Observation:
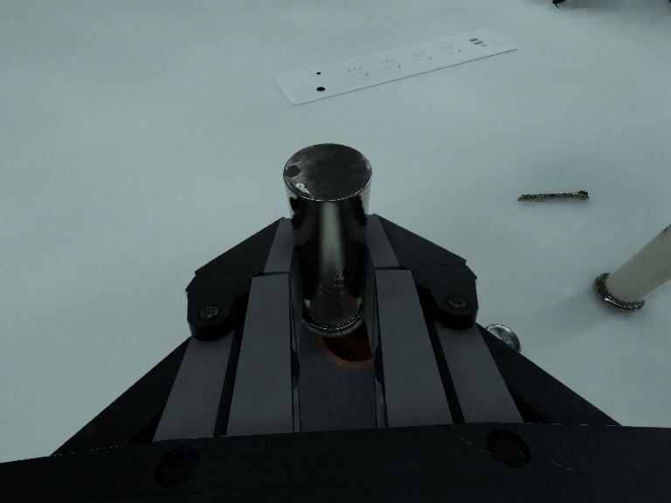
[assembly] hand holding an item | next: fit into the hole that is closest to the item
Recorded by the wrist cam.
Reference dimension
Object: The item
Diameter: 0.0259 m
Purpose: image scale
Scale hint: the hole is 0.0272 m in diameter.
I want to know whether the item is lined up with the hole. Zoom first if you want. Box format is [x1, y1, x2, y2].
[110, 50, 470, 410]
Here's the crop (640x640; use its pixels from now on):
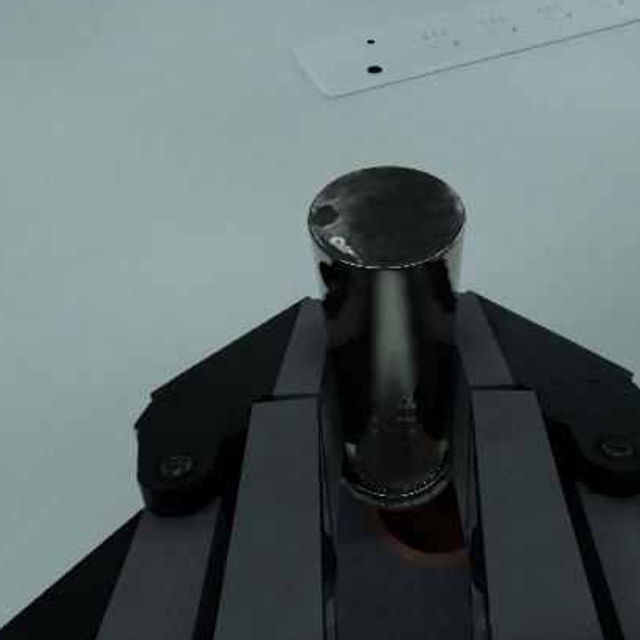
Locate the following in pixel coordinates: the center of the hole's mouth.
(435, 494)
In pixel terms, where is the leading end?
(395, 454)
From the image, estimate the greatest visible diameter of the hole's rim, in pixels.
120
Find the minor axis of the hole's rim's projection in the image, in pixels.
111
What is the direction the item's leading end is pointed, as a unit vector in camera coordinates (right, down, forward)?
[0.01, 0.60, 0.80]
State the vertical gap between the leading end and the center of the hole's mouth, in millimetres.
14.7
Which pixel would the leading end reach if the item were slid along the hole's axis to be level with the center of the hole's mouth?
(396, 485)
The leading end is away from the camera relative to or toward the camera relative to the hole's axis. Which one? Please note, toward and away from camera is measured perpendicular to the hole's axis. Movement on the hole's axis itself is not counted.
away
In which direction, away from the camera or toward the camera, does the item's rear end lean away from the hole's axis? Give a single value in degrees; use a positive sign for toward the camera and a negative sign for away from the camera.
0.4
